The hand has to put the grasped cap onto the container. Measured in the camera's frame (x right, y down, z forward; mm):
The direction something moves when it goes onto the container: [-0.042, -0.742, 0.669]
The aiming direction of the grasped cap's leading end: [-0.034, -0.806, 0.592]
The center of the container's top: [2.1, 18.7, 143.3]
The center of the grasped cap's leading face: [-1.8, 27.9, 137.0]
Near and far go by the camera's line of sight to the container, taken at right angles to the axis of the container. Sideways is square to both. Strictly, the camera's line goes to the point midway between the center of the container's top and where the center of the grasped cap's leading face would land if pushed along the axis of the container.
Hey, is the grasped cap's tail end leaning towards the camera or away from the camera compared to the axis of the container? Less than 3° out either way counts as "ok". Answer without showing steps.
away
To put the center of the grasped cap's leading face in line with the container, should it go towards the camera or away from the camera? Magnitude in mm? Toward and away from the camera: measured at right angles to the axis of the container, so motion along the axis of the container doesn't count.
1.4 mm towards
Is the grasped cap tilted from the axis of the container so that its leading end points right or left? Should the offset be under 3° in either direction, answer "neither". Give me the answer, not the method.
neither
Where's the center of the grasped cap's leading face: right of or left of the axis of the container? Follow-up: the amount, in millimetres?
4.4 mm left
